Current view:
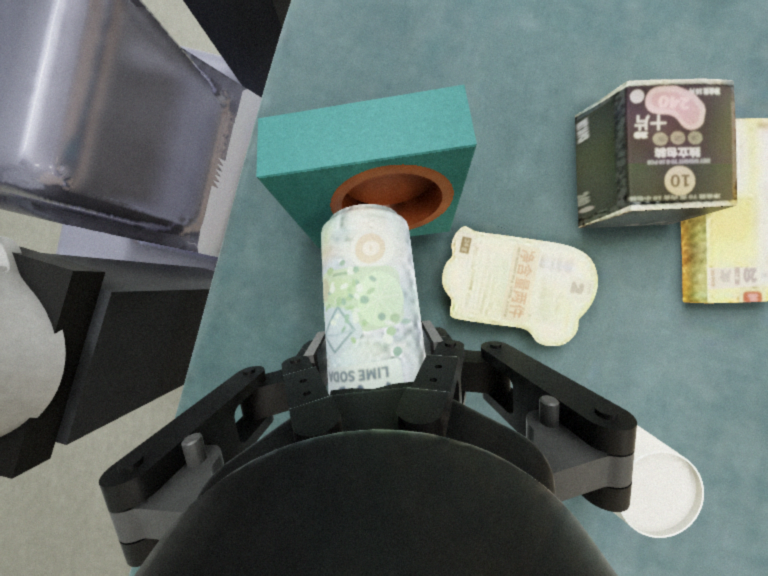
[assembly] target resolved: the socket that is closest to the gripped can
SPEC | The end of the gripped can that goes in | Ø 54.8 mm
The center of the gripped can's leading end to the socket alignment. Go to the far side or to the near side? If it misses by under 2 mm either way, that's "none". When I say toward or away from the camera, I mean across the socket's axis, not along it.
near side

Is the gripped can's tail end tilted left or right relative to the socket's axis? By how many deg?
1° right
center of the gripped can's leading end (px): [364, 221]
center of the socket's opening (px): [392, 206]
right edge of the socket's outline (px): [441, 201]
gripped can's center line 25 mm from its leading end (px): [367, 258]
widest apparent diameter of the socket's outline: 101 px
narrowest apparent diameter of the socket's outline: 54 px
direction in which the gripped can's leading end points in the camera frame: [-0.10, -0.97, 0.24]
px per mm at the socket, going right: 1.6
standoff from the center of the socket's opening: 3.7 mm
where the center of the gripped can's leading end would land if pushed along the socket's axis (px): [363, 216]
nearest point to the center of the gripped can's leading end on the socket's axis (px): [392, 211]
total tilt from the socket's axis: 1°
